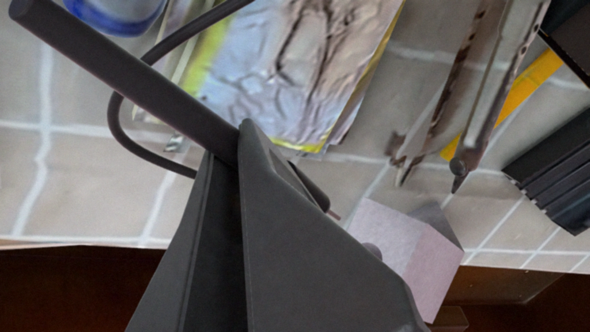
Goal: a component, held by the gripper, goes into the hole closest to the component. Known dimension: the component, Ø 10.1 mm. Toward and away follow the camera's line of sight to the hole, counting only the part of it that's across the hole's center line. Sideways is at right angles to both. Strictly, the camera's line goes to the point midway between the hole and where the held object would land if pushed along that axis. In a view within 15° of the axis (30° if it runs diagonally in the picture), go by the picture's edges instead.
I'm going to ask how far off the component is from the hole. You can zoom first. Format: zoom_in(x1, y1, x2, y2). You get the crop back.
zoom_in(290, 190, 420, 320)
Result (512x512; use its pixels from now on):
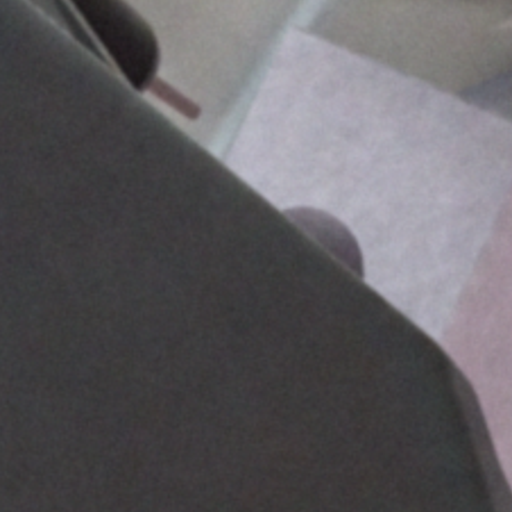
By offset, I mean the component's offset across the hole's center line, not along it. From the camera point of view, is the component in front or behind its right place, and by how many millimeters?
Behind, 5 mm
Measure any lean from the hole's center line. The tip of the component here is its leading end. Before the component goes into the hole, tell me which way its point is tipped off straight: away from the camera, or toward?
Toward
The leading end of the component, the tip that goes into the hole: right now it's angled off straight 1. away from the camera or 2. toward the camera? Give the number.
2
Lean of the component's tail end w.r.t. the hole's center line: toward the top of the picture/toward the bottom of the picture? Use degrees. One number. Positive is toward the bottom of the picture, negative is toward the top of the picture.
-3
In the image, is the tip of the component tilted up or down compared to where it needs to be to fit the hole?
down
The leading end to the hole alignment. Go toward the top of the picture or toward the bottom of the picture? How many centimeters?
0.7 cm down
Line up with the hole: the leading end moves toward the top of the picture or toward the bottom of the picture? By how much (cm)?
0.7 cm down
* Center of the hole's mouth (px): (299, 274)
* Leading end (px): (201, 116)
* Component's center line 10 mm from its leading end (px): (142, 76)
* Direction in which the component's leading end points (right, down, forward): [0.50, 0.37, 0.78]
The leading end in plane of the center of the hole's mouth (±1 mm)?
No
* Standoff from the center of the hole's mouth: 1.8 cm
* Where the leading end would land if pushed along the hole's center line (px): (289, 167)
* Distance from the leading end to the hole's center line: 0.9 cm
